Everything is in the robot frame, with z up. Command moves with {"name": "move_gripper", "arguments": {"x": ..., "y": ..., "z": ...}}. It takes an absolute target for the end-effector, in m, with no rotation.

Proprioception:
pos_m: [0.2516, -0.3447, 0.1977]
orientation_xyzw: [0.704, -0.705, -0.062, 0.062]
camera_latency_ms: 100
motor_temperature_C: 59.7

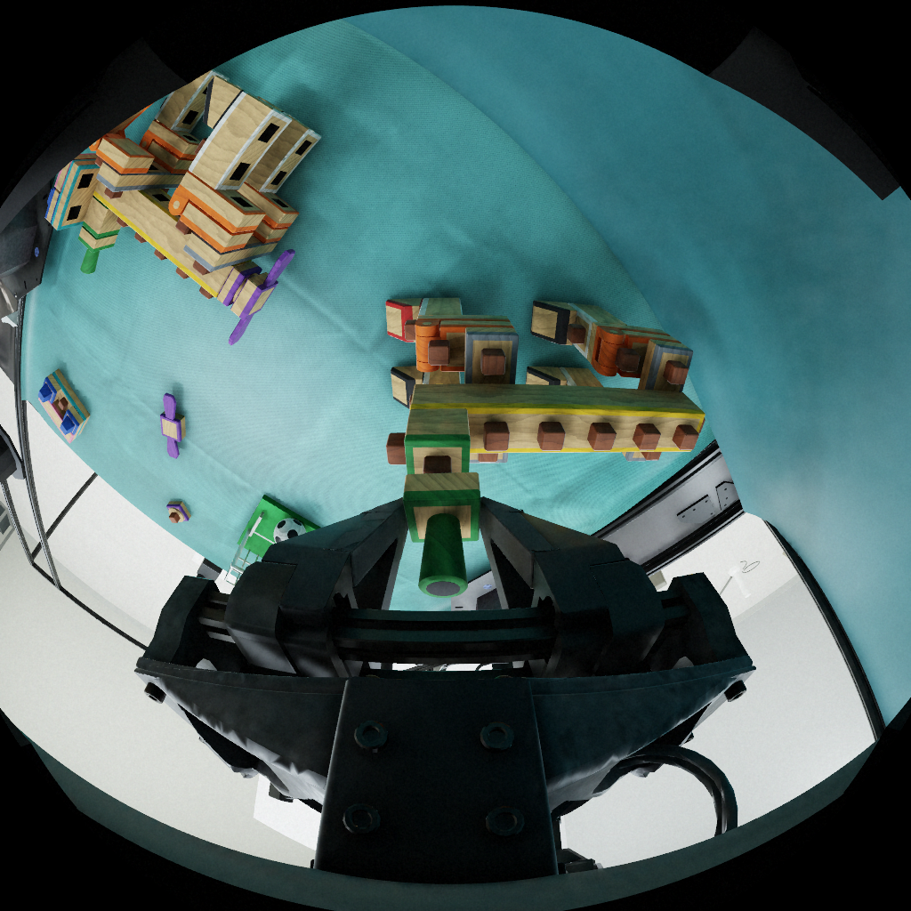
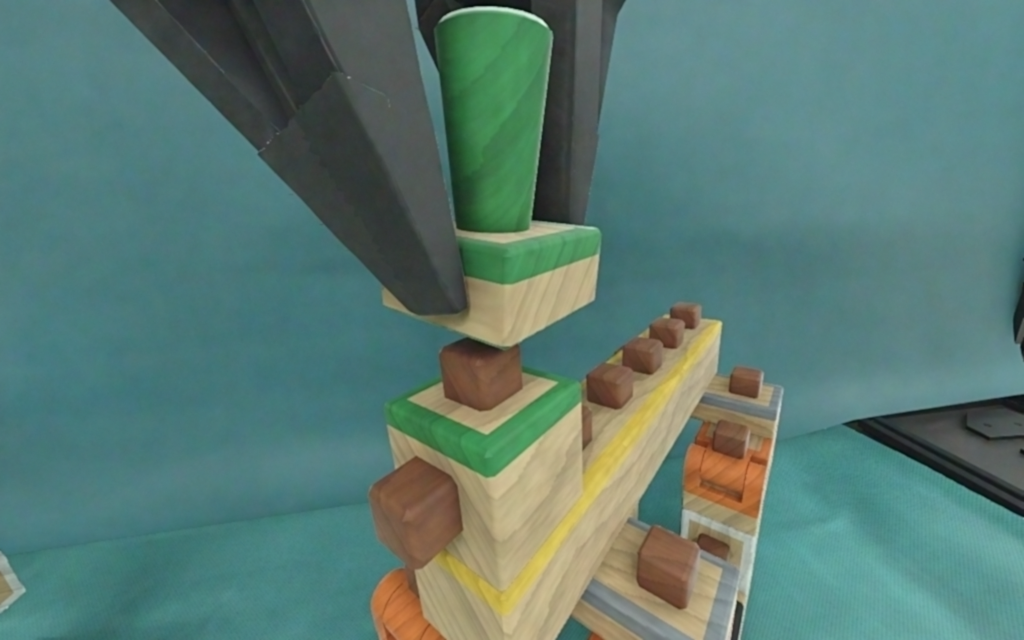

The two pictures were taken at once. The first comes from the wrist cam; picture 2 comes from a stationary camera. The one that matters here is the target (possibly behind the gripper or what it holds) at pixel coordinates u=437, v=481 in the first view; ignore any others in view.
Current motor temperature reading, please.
59.7 C

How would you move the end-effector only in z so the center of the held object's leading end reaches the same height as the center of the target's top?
{"name": "move_gripper", "arguments": {"x": 0.2516, "y": -0.3447, "z": 0.1901}}
